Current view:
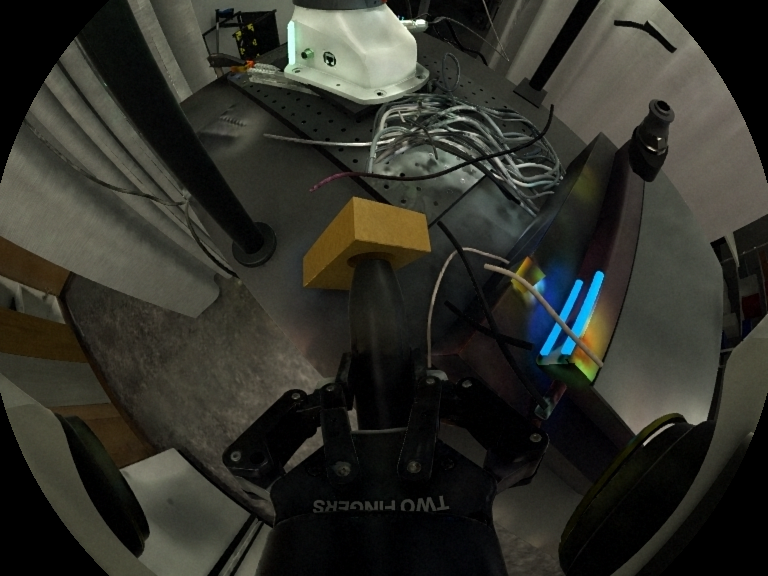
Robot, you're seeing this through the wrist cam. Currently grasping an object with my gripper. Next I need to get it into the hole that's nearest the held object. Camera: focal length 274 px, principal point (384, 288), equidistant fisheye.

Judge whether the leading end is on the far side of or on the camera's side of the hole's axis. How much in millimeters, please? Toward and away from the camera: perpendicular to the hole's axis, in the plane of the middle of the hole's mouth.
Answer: 2.5 mm to the far side

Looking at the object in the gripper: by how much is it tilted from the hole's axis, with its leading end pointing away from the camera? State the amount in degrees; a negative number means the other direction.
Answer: -1

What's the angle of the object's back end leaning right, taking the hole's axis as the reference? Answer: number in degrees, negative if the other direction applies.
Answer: 1

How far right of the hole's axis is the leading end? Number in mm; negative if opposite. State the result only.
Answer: 0.4

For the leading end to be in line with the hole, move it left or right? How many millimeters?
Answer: 0.4 mm left
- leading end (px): (372, 263)
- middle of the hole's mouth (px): (371, 261)
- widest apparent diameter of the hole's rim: 51 px
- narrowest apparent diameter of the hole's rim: 17 px
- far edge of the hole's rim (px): (372, 269)
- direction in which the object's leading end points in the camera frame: [-0.09, -0.97, 0.22]

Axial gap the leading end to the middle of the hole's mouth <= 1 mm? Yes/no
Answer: yes
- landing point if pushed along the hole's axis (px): (372, 262)
